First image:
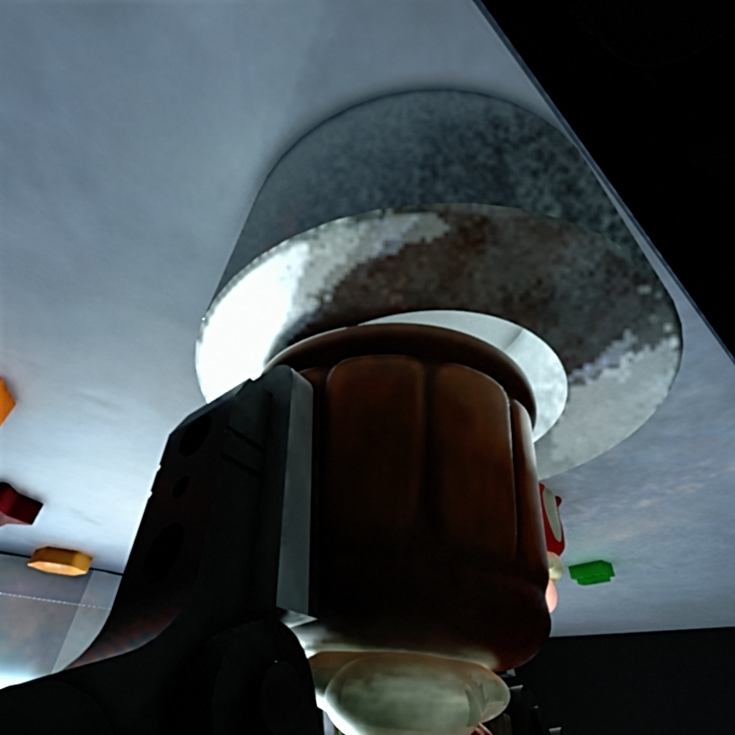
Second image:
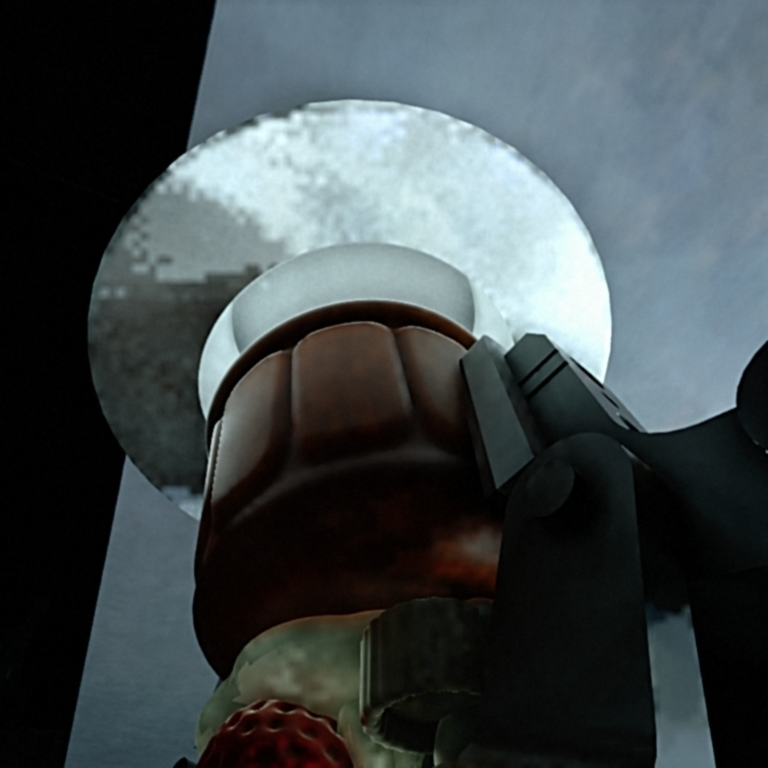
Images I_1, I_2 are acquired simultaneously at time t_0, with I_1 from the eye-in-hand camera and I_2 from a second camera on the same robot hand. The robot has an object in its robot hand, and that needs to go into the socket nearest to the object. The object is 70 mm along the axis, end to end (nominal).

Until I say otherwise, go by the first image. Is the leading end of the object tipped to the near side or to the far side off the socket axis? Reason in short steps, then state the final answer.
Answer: If it were straight, the object would be seen about 57° from end-on
It's seen about 59° from end-on
Its rear end leans 59 - 57 = 2° to the far side, so its leading end points to the near side
Final answer: near side

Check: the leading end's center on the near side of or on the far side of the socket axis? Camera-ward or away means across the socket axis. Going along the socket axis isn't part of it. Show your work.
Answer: The first image: leading end at (393,412), socket at (423,412)
The second image: leading end at (364,432), socket at (363,397)
Let g be the gap along the axis, d the offset away from the first image's camera, and s the offset to the right in the first image
s ≈ -7.1 mm
In the first image it looks 0.0 mm out along the axis: 0.84 g + 0.55 d + 0.02 s = 0.0
In the second image it looks -0.6 mm across the axis (right is positive): 0.95 d - 0.32 s = -0.6
Solving: g = 2.1 mm, d = -3.0 mm
Final answer: near side

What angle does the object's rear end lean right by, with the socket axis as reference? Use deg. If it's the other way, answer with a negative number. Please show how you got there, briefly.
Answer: Leading end at (393,412)
50 mm back along its center line: (382,678)
If it were straight, that would be at (390,678)
The difference has a component of 8.4 px left
At about 6.24 px/mm, that's 8.4 / 6.24 = 1.3 mm
Its rear end leans asin(1.3 / 50) = 1° that way, so its leading end points right
Final answer: -1

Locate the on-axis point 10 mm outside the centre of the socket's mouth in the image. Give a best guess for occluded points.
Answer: (425,449)

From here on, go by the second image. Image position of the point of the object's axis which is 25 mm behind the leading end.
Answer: (377,522)

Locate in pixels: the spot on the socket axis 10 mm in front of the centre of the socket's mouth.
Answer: (366,425)

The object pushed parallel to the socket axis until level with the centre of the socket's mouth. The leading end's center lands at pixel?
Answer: (363,426)

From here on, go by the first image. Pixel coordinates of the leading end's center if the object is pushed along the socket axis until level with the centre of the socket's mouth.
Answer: (393,405)
